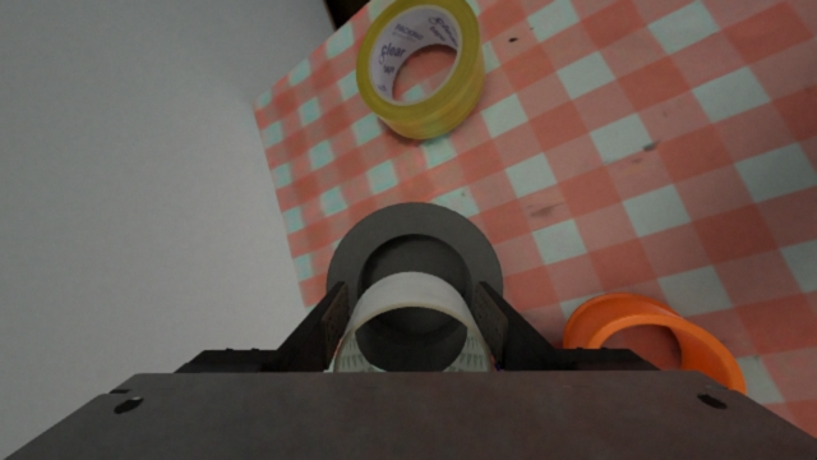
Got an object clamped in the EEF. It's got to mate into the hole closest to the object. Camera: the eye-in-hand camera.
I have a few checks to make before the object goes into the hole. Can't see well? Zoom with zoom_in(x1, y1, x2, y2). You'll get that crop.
zoom_in(210, 140, 530, 460)
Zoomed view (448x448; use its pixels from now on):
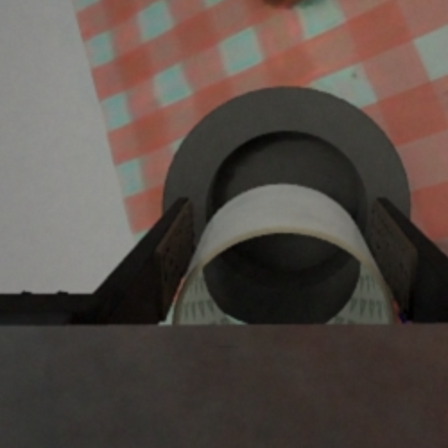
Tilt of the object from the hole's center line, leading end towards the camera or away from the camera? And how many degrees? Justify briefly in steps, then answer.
Leading end at [281, 265]
30 mm back along its center line: [283, 305]
If it were straight, that would be at [282, 299]
The difference has a component of 6.3 px away from the camera
At about 2.41 px/mm, that's 6.3 / 2.41 = 2.6 mm
Its tail end leans asin(2.6 / 30) = 5° that way, so its leading end points towards the camera
Answer: 5° towards
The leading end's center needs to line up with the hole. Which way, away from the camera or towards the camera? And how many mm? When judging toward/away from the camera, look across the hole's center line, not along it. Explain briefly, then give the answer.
Leading end at [281, 265], hole at [286, 211]
Gap along the axis ≈ 16.7 mm
Pushed straight in, it lands at [281, 250]
Its miss has a component of 38.4 px away from the camera
Scale that way ≈ 1.88 px/mm
Offset = 38.4 / 1.88 = 20.4 mm
Answer: 20.4 mm towards
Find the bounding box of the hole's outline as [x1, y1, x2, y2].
[205, 130, 368, 289]
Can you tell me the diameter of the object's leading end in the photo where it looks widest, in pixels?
169
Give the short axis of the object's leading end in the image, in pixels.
155
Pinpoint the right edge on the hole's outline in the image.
[367, 206]
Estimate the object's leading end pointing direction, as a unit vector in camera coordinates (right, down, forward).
[-0.01, -0.17, 0.99]
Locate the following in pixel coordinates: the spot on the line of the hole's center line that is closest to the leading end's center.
[287, 222]
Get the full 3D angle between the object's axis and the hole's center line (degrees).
5
